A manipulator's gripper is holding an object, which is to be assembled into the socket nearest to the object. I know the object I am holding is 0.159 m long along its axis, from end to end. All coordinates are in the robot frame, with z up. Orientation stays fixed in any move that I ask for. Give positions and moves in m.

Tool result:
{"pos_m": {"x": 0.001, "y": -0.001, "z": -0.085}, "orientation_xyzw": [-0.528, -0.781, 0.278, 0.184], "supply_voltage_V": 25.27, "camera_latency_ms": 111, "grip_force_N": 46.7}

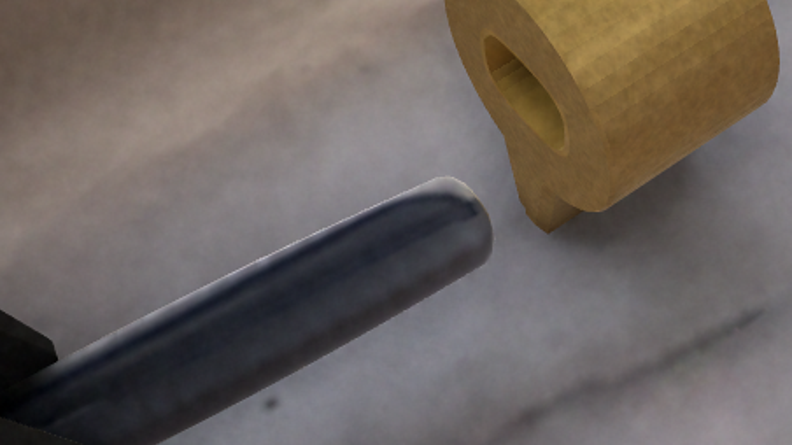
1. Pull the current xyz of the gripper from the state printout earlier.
{"x": 0.001, "y": -0.001, "z": -0.085}
